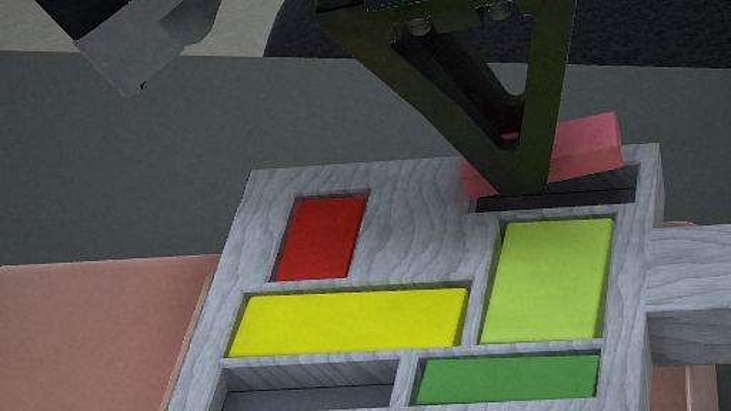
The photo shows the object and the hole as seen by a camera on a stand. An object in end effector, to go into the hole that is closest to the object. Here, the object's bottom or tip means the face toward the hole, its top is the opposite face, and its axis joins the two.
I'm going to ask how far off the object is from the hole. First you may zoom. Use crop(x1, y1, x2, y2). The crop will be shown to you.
crop(370, 0, 730, 360)
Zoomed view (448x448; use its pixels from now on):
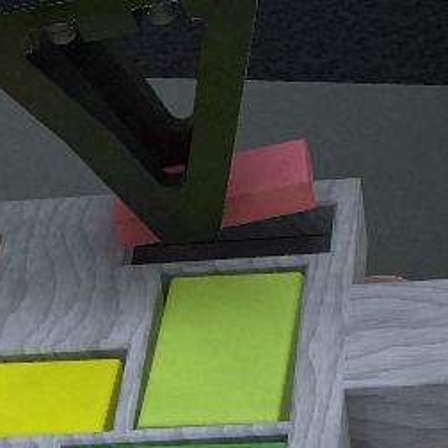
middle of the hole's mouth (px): [227, 232]
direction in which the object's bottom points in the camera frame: [0.26, 0.83, 0.49]
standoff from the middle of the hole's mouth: 3.5 mm
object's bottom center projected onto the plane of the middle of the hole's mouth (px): [219, 222]
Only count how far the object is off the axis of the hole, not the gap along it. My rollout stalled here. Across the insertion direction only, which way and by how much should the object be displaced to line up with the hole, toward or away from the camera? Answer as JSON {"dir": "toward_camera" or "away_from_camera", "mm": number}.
{"dir": "toward_camera", "mm": 5.2}
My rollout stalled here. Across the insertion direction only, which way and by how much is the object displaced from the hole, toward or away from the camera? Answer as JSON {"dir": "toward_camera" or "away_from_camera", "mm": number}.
{"dir": "away_from_camera", "mm": 5.2}
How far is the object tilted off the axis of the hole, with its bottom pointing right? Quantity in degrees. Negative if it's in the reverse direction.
6.3
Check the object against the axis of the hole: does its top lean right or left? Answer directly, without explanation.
left
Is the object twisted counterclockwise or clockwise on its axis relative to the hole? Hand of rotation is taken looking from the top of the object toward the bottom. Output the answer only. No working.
counterclockwise
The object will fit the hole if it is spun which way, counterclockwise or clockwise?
clockwise
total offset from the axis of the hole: 5.4 mm
